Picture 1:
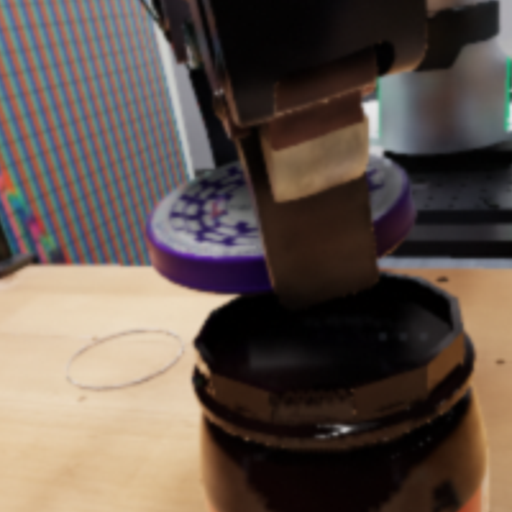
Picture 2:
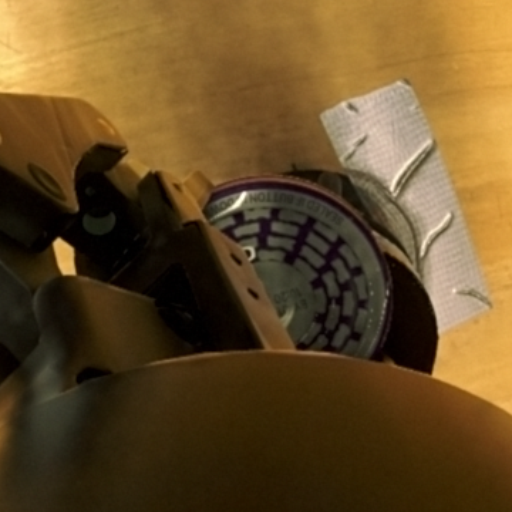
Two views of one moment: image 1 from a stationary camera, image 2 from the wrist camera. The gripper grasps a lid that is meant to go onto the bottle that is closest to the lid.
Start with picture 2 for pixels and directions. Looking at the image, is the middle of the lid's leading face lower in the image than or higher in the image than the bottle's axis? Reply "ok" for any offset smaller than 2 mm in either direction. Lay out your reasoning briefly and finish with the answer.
Leading end at (266, 298), bottle at (339, 352)
Gap along the axis ≈ 13.8 mm
Pushed straight on, it lands at (266, 289)
Its miss has a component of 63.2 px up in the image
Scale that way ≈ 3.31 px/mm
Offset = 63.2 / 3.31 = 19.1 mm
Answer: higher

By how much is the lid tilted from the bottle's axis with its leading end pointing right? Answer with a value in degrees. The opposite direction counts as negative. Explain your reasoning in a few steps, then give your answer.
Leading end at (266, 298)
10 mm back along its center line: (267, 309)
If it were straight, that would be at (266, 305)
The difference has a component of 1.1 px right
At about 3.91 px/mm, that's 1.1 / 3.91 = 0.3 mm
Its back end leans asin(0.3 / 10) = 2° that way, so its leading end points left
Answer: -2

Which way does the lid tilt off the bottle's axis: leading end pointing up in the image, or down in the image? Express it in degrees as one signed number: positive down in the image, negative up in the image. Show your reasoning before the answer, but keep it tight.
Leading end at (266, 298)
10 mm back along its center line: (267, 309)
If it were straight, that would be at (266, 305)
The difference has a component of 4.0 px down in the image
At about 3.81 px/mm, that's 4.0 / 3.81 = 1.0 mm
Its back end leans asin(1.0 / 10) = 6° that way, so its leading end points up in the image
Answer: -6

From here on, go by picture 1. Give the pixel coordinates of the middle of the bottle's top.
(325, 319)

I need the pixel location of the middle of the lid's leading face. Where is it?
(280, 228)

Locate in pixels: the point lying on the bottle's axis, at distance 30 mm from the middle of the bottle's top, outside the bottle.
(311, 187)

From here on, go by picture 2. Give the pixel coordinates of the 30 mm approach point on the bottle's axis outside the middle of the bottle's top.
(352, 383)

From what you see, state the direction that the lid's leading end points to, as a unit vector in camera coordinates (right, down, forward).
[-0.02, -0.15, 0.99]

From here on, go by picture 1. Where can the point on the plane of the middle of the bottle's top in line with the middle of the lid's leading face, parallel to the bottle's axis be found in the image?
(287, 278)
